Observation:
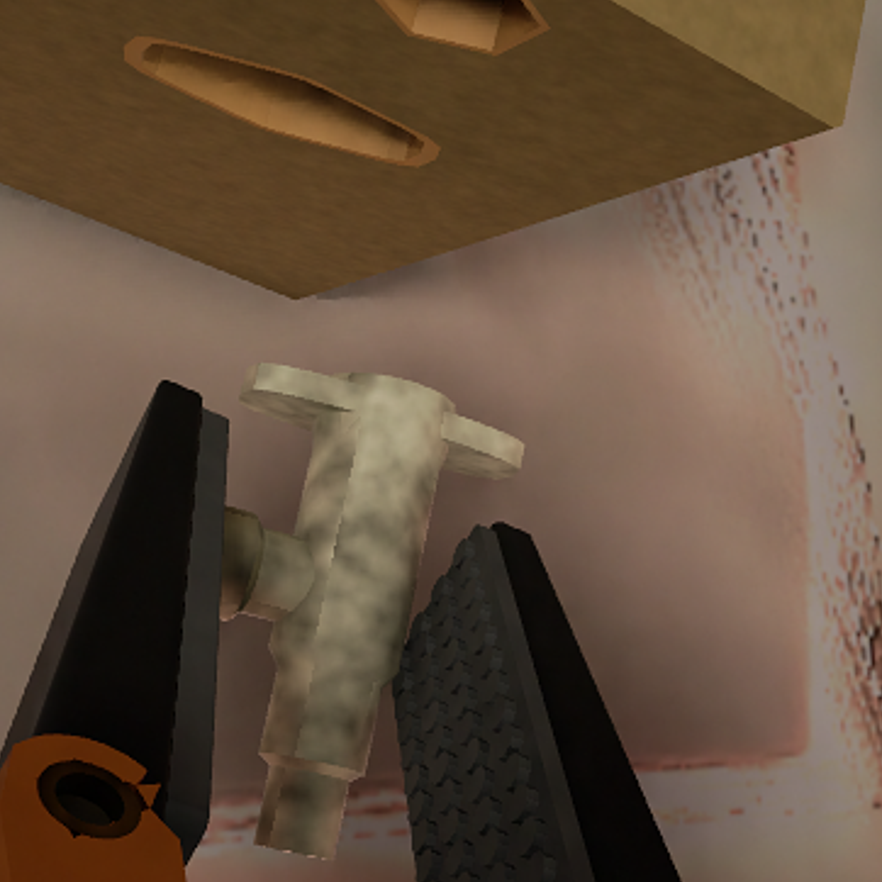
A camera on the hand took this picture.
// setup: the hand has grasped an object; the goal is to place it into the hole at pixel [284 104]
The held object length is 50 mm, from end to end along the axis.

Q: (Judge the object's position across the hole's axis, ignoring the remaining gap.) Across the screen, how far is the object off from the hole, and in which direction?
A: 19 mm to the right

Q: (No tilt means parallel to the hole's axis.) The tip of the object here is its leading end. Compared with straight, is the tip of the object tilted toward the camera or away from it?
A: The tip is tilted 4° away from the camera.
